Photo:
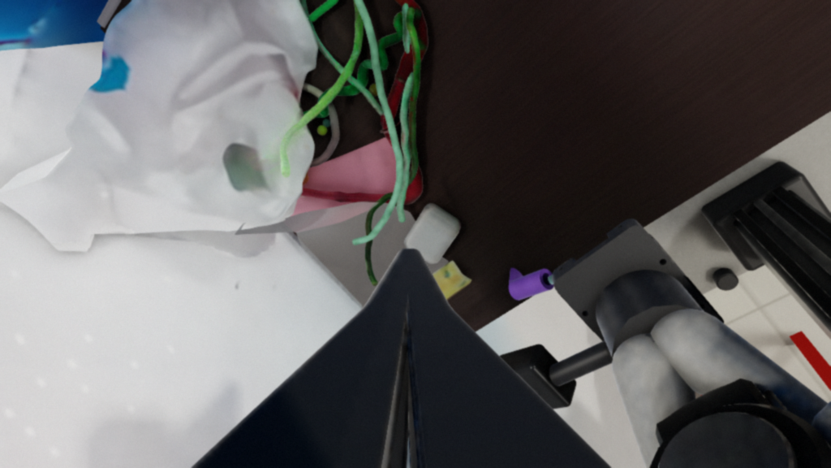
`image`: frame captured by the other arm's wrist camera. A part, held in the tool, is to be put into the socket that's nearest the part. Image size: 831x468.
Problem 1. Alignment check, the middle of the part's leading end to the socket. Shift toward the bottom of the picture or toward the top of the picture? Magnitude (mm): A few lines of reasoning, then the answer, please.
Leading end at (550, 280), socket at (547, 279)
Gap along the axis ≈ 4.8 mm
Pushed straight in, it lands at (546, 281)
Its miss has a component of 2.5 px toward the bottom of the picture
Scale that way ≈ 1.12 px/mm
Offset = 2.5 / 1.12 = 2.2 mm
=> Up, 2.2 mm
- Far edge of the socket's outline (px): (551, 277)
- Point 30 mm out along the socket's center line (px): (573, 269)
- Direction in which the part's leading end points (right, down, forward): [-0.64, 0.47, 0.60]
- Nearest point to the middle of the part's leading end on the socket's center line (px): (551, 277)
